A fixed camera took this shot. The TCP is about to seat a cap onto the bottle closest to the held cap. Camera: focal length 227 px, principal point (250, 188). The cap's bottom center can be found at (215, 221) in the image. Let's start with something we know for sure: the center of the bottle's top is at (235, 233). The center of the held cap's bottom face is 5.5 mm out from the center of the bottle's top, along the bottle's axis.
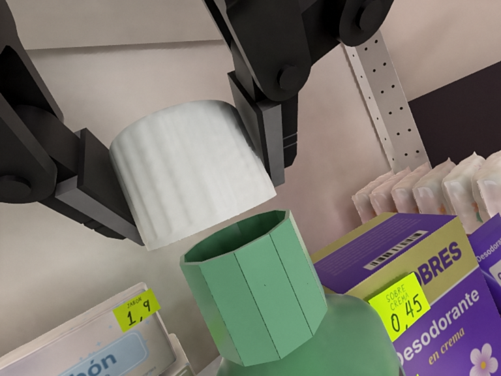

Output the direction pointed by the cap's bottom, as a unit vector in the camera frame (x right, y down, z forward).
[0.40, 0.92, -0.02]
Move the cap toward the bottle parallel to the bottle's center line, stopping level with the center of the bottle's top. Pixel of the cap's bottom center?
(222, 236)
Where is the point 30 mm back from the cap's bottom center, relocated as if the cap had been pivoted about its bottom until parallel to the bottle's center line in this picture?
(178, 135)
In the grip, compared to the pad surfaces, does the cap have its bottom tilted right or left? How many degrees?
Left, 1°
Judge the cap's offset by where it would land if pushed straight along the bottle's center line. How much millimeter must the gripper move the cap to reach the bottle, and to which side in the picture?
4.2 mm to the right
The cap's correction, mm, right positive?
4.2 mm
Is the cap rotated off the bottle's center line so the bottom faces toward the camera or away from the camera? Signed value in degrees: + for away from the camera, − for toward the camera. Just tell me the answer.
-5
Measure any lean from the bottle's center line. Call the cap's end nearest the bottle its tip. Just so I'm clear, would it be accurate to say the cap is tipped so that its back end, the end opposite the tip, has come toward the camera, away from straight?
No
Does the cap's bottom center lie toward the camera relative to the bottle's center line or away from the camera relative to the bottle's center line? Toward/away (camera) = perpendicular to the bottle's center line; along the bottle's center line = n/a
Away
